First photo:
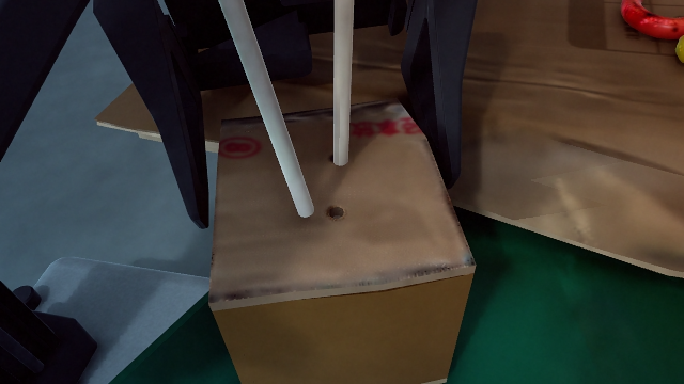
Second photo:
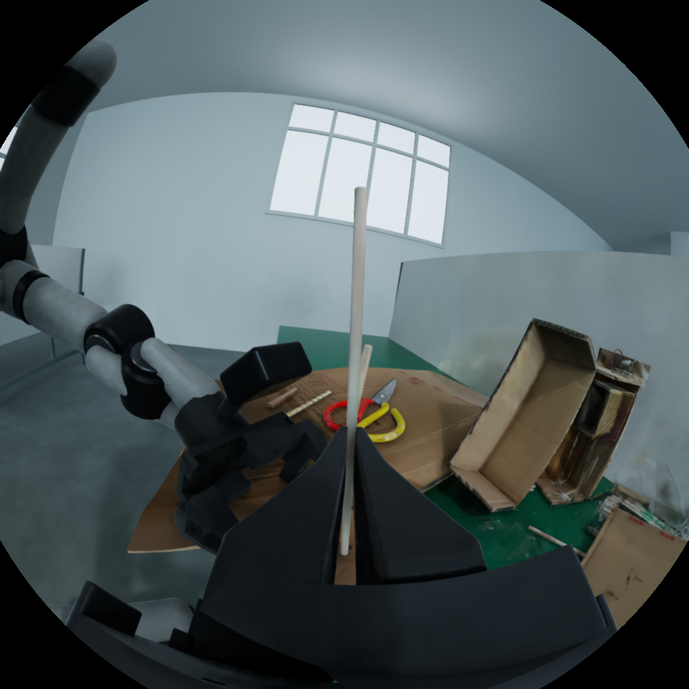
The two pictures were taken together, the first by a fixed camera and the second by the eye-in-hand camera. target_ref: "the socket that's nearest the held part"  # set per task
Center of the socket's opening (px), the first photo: [336, 212]
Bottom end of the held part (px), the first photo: [306, 212]
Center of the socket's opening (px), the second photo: [348, 546]
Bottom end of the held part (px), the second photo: [344, 552]
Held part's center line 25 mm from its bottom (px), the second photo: [345, 533]
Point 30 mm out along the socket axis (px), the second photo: [356, 520]
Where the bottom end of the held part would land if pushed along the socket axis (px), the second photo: [343, 555]
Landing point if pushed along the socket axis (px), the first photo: [308, 219]

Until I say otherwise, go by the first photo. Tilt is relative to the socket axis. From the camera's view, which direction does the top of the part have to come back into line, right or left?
Right

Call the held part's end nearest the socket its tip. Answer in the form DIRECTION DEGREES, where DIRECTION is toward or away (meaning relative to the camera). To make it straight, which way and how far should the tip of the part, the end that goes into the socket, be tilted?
away 3.2

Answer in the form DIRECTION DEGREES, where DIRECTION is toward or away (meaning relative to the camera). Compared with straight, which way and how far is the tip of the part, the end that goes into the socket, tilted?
toward 3.2

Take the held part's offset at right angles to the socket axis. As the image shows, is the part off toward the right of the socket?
No

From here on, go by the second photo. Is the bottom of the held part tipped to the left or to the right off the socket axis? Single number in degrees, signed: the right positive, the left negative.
5.5
